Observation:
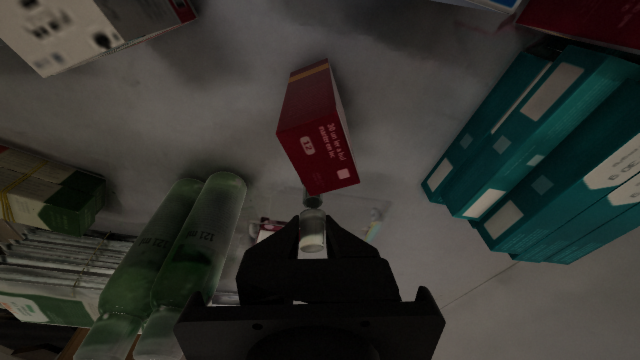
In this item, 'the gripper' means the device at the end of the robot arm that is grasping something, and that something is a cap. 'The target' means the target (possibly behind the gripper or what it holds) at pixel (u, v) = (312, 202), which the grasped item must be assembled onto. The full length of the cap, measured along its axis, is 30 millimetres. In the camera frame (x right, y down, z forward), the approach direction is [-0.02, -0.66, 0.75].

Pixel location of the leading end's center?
[312, 214]

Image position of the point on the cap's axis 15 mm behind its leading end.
[312, 231]

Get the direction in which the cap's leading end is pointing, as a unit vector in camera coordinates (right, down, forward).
[-0.01, -0.79, 0.61]

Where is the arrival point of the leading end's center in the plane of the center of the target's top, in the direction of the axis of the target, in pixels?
[312, 204]

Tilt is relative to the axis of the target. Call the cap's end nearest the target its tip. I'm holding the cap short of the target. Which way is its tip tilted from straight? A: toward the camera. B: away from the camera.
A

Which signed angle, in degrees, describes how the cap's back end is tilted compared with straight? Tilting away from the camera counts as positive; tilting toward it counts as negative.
+11°

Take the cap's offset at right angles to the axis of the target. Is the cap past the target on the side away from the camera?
Yes
